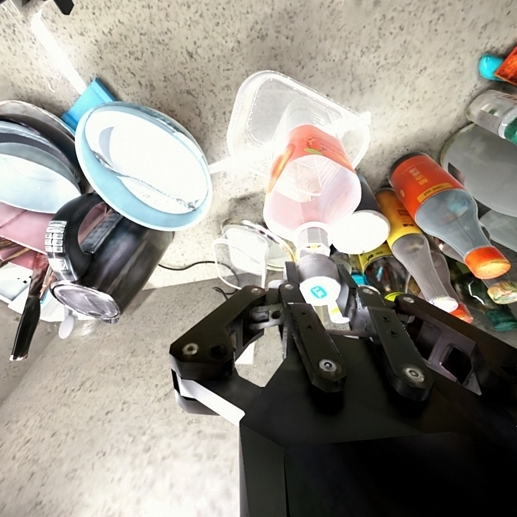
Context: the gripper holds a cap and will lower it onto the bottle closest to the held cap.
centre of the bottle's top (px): [313, 254]
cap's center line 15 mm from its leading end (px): [317, 284]
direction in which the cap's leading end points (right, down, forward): [0.07, -0.65, 0.76]
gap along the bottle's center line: 14.0 mm
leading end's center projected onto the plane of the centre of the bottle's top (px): [313, 256]
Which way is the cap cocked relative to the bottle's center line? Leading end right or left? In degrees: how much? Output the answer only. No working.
3° left
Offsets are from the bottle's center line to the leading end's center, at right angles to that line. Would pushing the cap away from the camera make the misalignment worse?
Yes
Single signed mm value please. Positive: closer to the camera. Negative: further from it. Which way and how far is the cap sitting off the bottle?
-1.8
